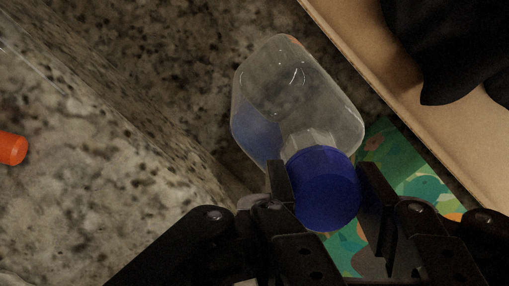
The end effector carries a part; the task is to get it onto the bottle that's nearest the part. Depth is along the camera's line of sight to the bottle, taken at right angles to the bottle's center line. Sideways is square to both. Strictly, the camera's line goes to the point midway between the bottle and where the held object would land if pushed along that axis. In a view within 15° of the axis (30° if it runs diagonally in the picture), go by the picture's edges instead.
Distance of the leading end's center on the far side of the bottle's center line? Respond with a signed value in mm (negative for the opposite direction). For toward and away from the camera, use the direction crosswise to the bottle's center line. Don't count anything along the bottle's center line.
3.6
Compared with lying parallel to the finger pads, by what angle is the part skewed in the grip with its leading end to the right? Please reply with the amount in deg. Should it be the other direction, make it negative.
-1
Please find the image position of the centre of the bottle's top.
[314, 169]
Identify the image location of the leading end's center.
[317, 178]
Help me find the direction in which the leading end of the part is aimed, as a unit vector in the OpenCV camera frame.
[-0.03, -0.35, 0.94]
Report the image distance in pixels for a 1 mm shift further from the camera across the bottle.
2.1
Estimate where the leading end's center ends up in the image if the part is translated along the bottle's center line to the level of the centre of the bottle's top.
[316, 176]
